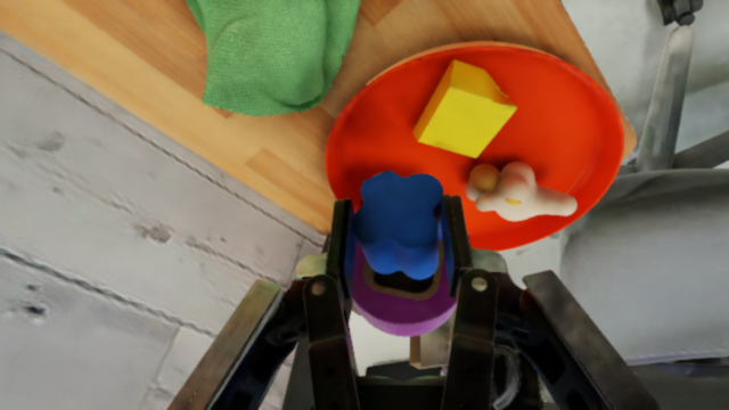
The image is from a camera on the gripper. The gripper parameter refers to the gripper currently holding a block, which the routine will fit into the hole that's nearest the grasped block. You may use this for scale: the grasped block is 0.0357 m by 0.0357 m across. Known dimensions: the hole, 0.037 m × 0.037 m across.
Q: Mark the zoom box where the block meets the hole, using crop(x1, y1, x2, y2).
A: crop(310, 200, 500, 390)
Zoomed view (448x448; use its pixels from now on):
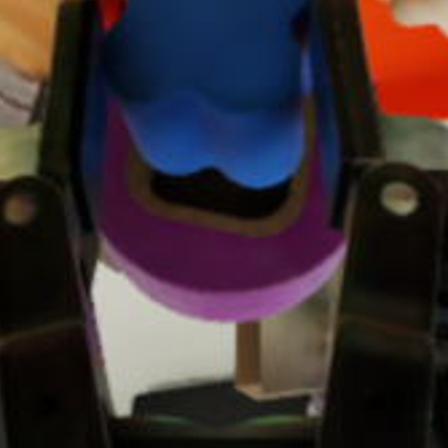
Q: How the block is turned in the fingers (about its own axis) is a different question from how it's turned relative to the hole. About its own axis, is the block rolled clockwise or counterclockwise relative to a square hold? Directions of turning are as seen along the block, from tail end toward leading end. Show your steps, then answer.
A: Across its leading end, its midline runs from (145,91) to (308,114)
Square in the fingers, that would run from (143,107) to (309,97)
So it's rolled about 12° clockwise
Answer: clockwise
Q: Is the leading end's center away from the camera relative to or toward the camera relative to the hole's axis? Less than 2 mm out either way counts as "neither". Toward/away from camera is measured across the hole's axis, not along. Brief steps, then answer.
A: Leading end at (225,102), hole at (222,139)
Gap along the axis ≈ 32.5 mm
Pushed straight in, it lands at (225,153)
Its miss has a component of 13.9 px toward the camera
Scale that way ≈ 3.85 px/mm
Offset = 13.9 / 3.85 = 3.6 mm
Answer: toward
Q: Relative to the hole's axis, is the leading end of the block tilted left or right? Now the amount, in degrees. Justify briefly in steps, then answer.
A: Leading end at (225,102)
30 mm back along its center line: (211,39)
If it were straight, that would be at (224,40)
The difference has a component of 12.6 px left
At about 5.38 px/mm, that's 12.6 / 5.38 = 2.3 mm
Its tail end leans asin(2.3 / 30) = 4° that way, so its leading end points right
Answer: right, 4°
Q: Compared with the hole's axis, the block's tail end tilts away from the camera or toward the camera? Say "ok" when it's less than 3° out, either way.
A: ok
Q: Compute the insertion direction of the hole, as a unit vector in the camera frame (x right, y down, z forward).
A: [0.10, 0.47, 0.87]
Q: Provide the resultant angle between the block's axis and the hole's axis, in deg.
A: 4°
